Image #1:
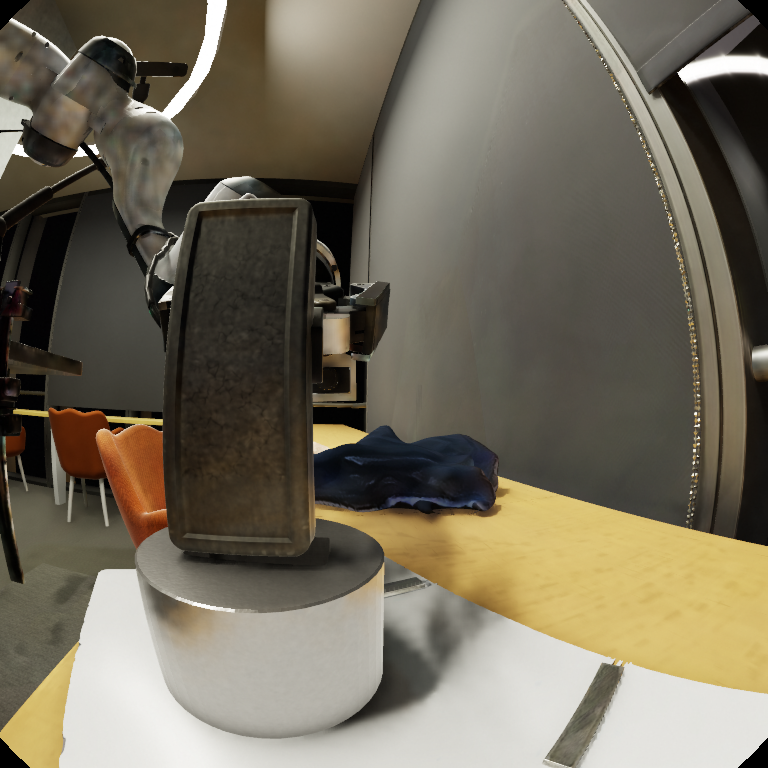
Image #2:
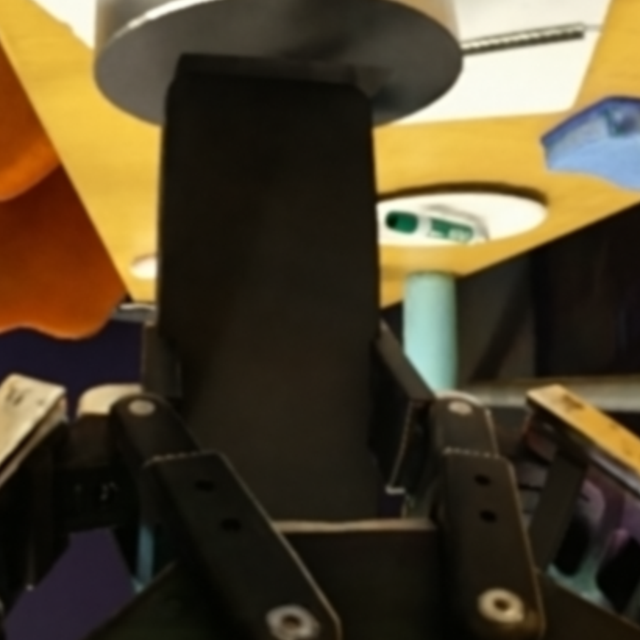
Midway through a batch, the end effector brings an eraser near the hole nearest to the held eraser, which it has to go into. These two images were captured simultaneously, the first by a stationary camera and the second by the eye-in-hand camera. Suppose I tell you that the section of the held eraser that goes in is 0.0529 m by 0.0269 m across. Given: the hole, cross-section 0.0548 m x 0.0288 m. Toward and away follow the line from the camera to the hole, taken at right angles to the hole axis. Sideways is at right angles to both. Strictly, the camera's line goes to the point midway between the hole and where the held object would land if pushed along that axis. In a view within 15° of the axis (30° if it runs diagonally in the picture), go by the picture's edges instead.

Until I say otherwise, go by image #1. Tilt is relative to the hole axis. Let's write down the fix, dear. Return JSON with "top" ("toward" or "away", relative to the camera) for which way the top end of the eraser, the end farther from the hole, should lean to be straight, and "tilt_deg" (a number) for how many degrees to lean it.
{"top": "toward", "tilt_deg": 2}
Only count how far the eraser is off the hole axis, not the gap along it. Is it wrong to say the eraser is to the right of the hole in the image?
Yes
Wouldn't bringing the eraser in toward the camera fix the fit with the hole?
No
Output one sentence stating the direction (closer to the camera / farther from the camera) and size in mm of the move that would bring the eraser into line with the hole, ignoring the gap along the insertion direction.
Move it 3.9 mm farther from the camera.
